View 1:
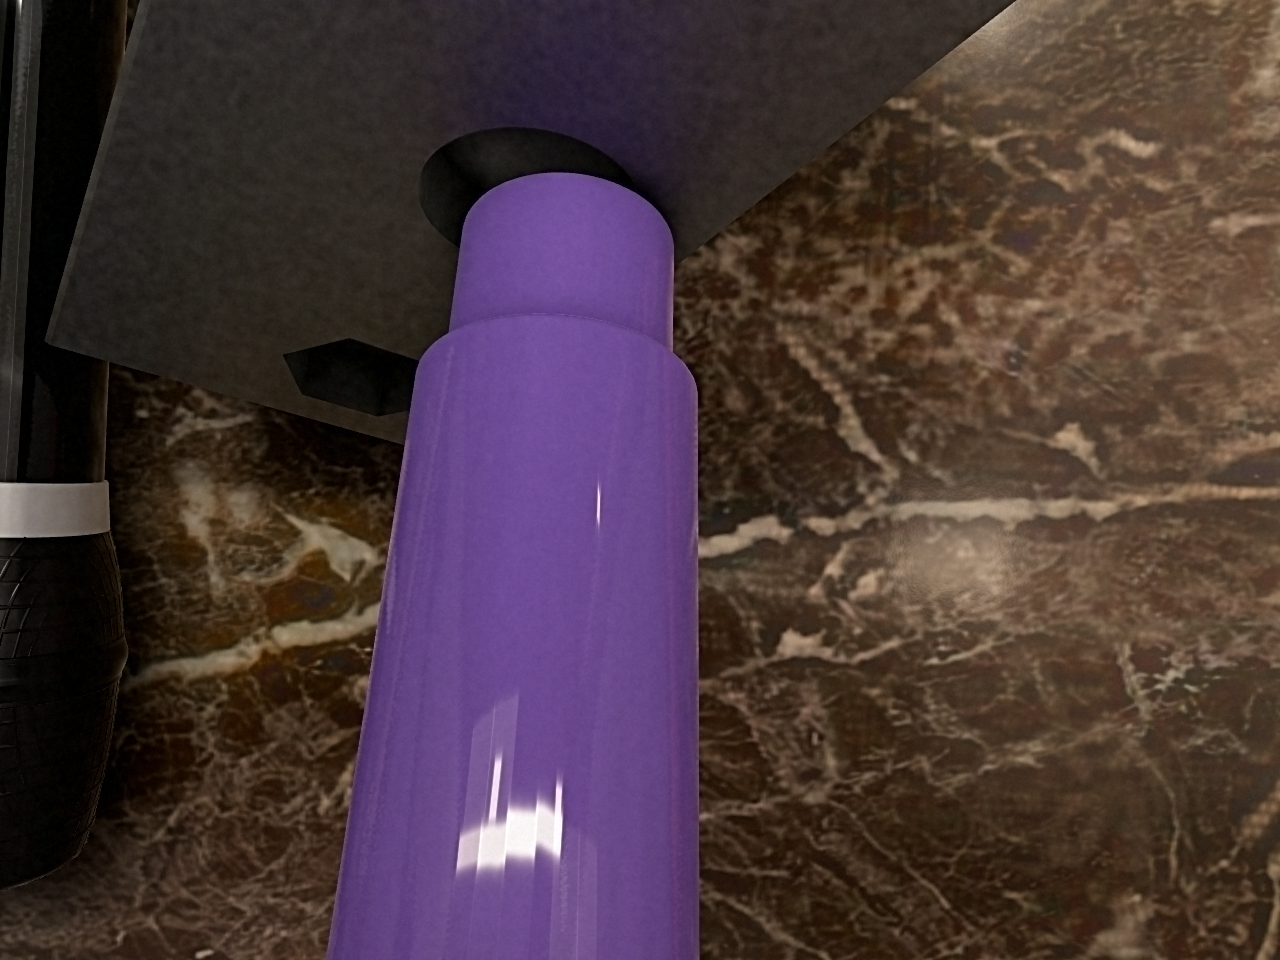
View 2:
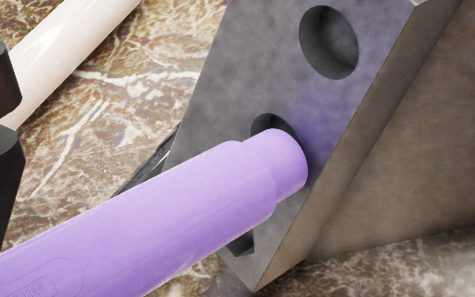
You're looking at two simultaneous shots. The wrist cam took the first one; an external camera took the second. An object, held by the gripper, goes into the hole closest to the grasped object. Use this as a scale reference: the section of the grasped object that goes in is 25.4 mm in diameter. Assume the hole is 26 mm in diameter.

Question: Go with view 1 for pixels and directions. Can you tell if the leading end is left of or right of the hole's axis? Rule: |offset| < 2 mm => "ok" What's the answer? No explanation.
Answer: Right
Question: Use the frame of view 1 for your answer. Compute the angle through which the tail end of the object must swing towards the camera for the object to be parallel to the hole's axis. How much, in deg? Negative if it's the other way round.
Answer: 0
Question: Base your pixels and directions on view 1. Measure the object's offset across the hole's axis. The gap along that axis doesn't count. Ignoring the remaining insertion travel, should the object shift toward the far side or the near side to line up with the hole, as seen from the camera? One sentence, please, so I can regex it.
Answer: It should shift toward the near side.
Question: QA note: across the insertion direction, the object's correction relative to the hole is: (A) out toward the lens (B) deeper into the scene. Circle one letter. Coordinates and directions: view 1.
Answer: A
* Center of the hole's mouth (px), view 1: [530, 206]
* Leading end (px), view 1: [569, 238]
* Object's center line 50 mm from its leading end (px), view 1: [539, 646]
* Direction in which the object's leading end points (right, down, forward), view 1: [0.03, -0.92, 0.40]
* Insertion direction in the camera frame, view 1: [0.03, -0.92, 0.39]
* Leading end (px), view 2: [283, 159]
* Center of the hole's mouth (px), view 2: [276, 145]
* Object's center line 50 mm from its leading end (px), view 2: [184, 214]
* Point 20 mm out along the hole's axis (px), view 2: [238, 166]
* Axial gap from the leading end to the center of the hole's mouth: 1 mm
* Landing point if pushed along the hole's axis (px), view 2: [286, 157]
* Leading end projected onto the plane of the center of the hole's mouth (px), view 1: [570, 228]
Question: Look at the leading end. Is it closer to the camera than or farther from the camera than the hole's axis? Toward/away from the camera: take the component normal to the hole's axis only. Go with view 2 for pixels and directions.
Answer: Closer
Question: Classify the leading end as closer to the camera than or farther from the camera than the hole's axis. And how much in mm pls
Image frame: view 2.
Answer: Closer, 2 mm
